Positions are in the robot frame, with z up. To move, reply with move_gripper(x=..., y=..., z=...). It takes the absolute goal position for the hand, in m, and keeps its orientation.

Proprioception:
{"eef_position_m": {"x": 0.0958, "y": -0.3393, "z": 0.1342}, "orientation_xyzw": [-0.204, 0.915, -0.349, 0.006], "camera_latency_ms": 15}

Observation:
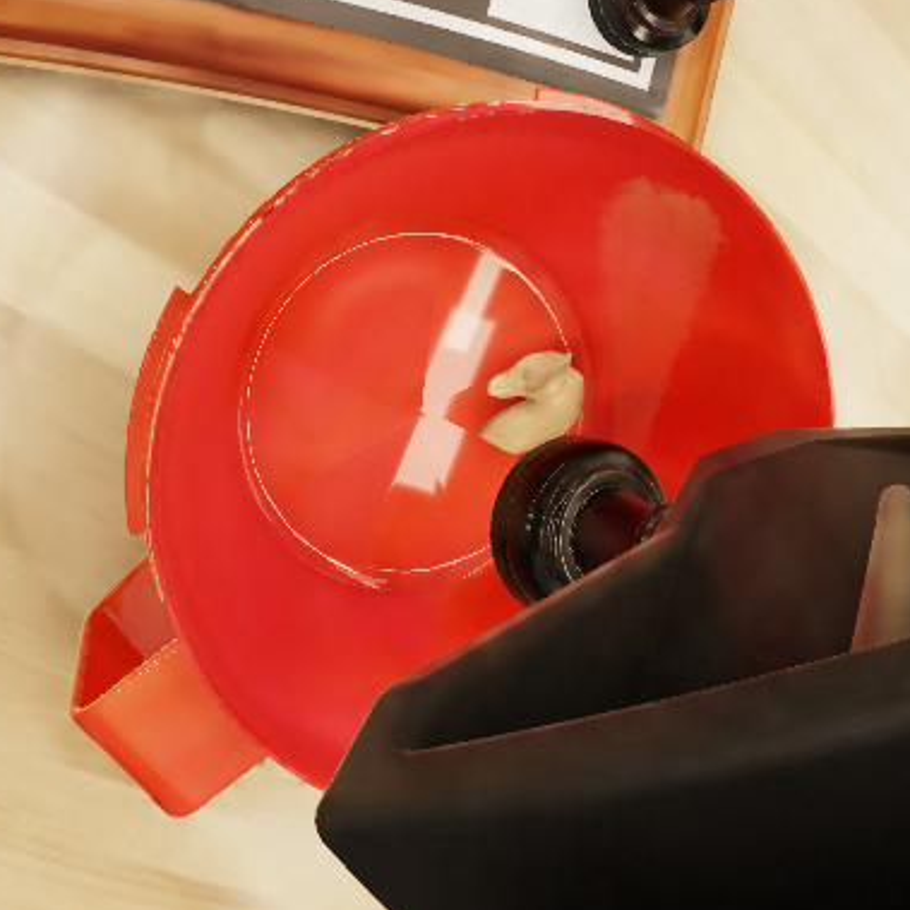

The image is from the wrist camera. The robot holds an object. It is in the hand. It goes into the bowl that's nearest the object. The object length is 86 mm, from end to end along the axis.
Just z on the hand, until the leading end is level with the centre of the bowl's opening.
move_gripper(x=0.0958, y=-0.3393, z=0.1234)
